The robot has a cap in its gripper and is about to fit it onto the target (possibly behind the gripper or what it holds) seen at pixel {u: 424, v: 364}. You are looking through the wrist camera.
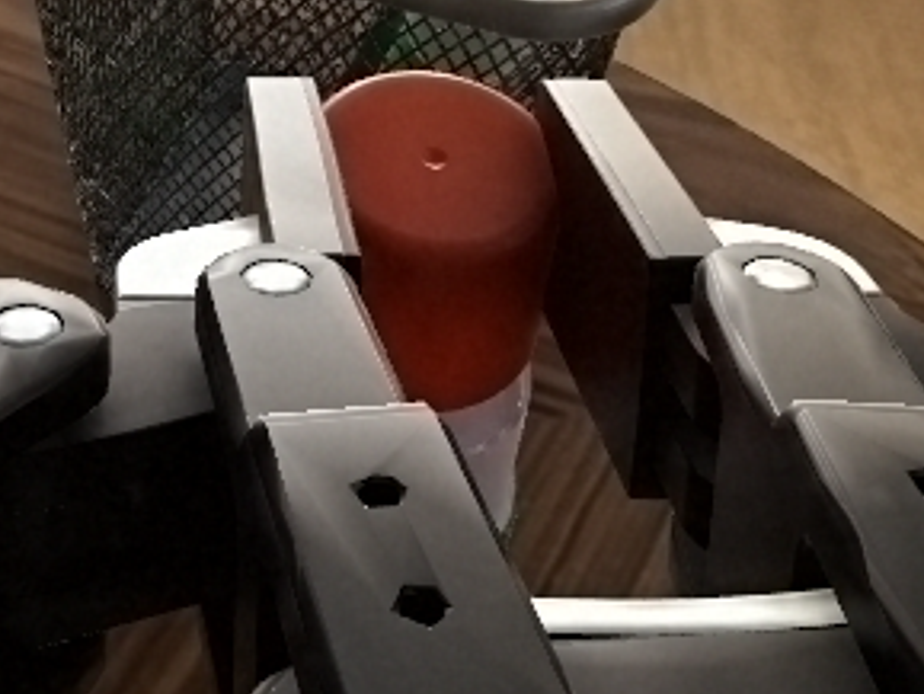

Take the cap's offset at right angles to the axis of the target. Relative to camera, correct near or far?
Far
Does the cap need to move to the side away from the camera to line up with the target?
Yes
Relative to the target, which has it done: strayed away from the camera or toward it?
toward
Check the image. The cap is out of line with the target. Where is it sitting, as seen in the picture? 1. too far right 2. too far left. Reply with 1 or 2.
2
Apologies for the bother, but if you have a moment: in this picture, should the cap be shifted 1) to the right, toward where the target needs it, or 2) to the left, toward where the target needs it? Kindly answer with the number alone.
1
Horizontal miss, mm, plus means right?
-2.6 mm
